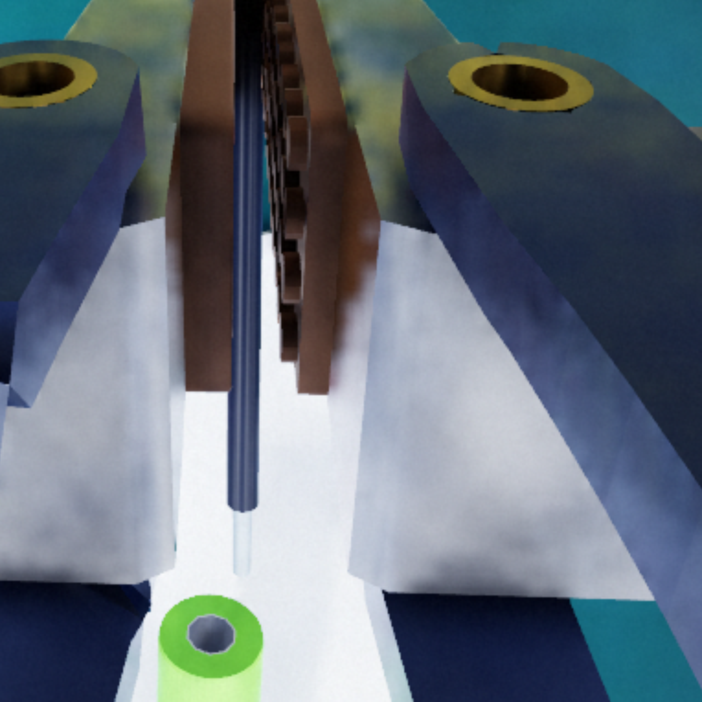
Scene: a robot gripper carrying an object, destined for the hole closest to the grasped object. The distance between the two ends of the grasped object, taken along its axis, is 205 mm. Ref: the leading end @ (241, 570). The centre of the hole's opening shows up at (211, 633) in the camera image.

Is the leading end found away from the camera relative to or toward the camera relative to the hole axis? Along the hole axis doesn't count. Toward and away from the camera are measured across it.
away
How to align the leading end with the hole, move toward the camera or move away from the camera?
toward
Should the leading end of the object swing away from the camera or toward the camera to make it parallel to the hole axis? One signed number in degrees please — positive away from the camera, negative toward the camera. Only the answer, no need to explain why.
1
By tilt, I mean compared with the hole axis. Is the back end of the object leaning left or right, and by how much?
Left, 2°
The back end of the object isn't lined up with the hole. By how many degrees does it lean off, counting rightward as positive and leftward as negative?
-2°
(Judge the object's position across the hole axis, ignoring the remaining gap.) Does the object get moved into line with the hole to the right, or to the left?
left
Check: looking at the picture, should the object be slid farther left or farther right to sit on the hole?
Farther left
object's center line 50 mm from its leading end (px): (245, 197)
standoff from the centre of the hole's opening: 8.2 mm
